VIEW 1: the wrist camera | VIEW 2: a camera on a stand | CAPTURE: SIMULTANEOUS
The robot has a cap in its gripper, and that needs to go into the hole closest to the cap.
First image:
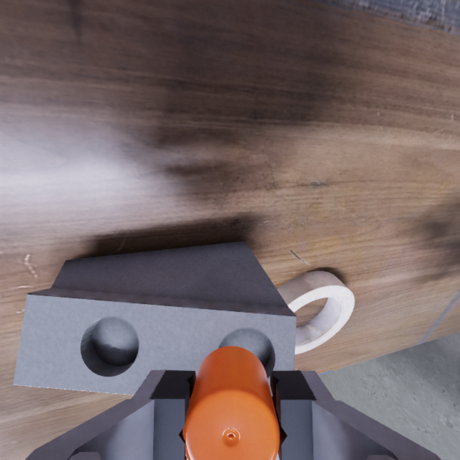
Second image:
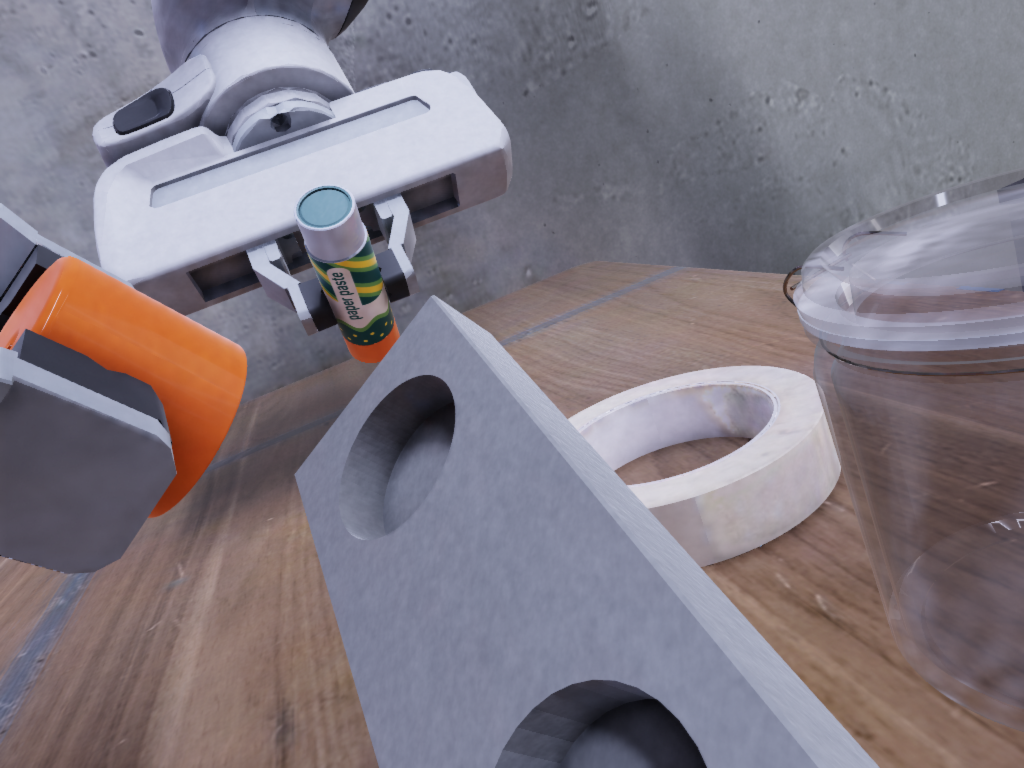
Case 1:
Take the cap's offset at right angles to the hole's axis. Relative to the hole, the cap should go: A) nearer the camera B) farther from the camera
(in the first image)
B
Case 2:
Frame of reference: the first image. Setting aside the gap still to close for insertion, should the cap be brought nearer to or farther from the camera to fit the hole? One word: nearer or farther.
farther
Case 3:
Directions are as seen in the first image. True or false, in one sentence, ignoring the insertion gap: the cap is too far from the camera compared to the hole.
False, it is not too far from the camera.
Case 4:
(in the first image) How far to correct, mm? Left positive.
-7.3 mm
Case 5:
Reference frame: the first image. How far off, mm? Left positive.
7.3 mm
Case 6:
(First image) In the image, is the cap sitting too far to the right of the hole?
No
